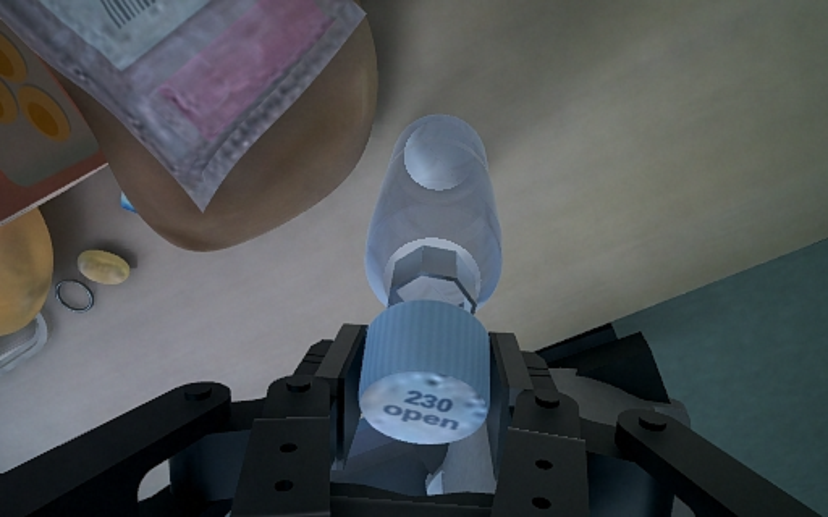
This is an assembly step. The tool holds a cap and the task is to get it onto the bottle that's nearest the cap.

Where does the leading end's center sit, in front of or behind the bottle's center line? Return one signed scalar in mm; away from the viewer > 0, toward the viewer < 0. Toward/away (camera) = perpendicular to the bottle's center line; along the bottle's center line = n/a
-2.0
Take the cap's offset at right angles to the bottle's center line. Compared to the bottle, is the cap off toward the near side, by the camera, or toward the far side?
Toward the near side, 2.0 mm.
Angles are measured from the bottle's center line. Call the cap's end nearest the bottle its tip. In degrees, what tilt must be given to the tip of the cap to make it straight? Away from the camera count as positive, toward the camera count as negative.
+15.3°
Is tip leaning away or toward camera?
toward
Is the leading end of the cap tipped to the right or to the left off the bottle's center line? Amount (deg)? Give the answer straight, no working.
0.5° right
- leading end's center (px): [427, 340]
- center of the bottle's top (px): [430, 312]
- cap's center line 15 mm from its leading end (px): [424, 386]
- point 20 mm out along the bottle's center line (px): [428, 350]
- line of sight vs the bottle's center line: 31.8°
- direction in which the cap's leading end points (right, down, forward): [0.07, -0.66, 0.75]
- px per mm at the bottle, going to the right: 3.3
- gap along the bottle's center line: 18.1 mm
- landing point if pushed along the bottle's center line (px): [429, 306]
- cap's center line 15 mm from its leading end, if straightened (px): [425, 375]
